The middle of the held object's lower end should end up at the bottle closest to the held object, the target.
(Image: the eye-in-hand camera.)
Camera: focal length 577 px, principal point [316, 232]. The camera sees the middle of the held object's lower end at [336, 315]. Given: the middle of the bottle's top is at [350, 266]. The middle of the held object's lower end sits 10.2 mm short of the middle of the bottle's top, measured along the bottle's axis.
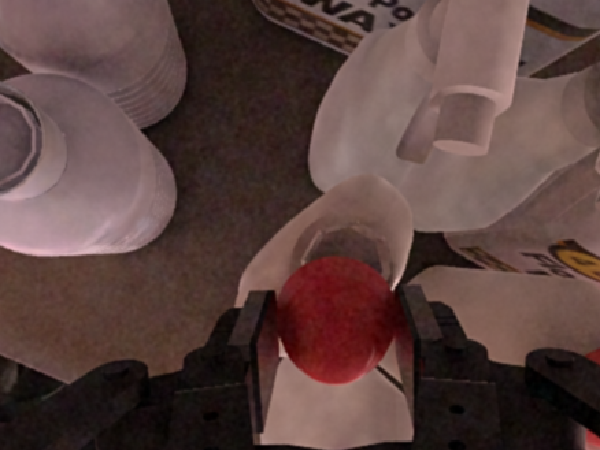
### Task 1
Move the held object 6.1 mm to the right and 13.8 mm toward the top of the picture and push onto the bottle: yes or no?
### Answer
No. Tilt the held object's rear end 10° to the right and 8° toward the top of the picture, pivoting on its leading end. Then make that move, and guide it straight on.
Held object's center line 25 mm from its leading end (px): [335, 342]
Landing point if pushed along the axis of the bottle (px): [330, 311]
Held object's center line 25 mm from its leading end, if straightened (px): [352, 327]
